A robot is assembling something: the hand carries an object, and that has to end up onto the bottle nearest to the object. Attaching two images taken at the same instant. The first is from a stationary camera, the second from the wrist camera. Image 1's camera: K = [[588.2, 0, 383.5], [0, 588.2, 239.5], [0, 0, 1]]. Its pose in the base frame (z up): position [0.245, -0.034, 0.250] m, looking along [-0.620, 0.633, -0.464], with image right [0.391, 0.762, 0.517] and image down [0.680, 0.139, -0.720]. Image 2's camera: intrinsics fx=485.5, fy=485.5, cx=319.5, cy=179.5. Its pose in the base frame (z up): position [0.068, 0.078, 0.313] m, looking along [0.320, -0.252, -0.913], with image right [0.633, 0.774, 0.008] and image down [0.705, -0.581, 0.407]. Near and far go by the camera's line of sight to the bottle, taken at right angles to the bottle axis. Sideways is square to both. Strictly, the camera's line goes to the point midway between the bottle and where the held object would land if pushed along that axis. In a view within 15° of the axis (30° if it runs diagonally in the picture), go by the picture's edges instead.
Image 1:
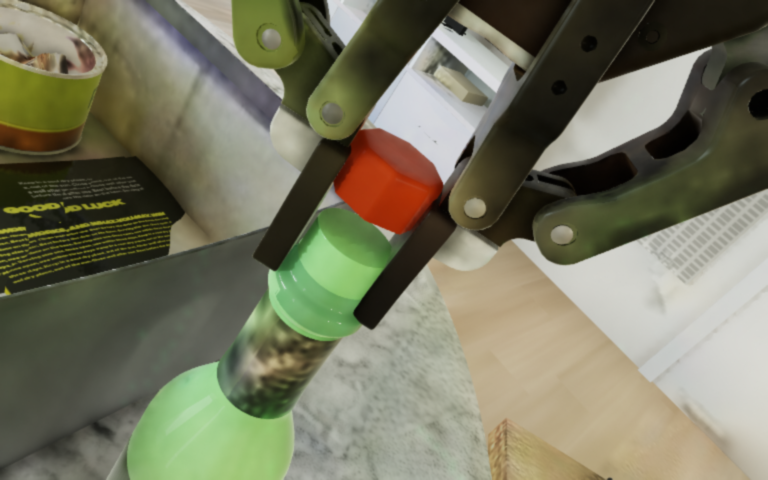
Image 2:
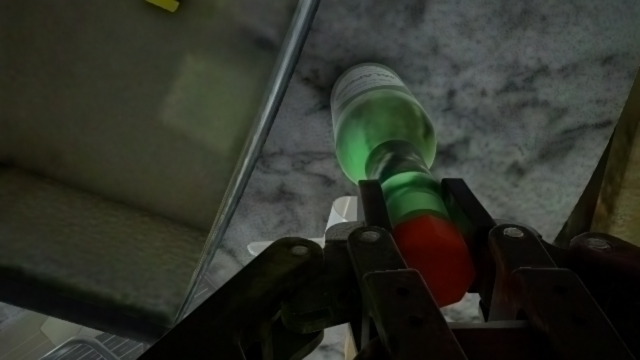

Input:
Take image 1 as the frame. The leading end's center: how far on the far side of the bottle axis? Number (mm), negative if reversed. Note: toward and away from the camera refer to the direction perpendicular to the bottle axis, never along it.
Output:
1.8
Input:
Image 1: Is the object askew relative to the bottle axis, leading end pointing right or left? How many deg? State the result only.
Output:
0 degrees
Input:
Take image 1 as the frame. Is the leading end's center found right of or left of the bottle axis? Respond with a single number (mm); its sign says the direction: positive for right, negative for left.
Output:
-1.6
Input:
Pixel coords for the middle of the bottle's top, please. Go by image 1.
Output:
(357, 236)
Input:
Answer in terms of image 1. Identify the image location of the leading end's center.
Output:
(374, 199)
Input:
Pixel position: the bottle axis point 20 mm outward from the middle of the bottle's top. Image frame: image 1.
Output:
(399, 174)
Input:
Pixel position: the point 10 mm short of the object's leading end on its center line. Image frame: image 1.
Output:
(395, 167)
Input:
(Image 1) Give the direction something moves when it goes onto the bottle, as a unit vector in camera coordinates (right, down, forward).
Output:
[-0.52, 0.72, 0.46]
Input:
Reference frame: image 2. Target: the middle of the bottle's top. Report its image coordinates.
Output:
(421, 239)
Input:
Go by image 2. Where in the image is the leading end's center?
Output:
(423, 251)
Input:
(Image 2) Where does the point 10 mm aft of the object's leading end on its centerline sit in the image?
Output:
(431, 270)
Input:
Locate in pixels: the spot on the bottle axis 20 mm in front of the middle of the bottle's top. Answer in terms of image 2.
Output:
(436, 275)
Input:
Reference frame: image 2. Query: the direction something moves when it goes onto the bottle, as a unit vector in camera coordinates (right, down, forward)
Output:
[-0.01, -0.41, 0.91]
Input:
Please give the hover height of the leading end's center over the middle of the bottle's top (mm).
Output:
10.1 mm
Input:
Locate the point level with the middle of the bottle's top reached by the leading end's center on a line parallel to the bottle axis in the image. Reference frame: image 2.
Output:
(417, 233)
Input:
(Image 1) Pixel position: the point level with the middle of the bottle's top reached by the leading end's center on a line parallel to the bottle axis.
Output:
(353, 229)
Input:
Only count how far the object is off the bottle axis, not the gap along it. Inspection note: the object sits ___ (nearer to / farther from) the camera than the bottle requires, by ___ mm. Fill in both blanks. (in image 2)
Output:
Nearer to, 2.4 mm
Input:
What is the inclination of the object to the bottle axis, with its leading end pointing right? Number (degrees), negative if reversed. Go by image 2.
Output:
0
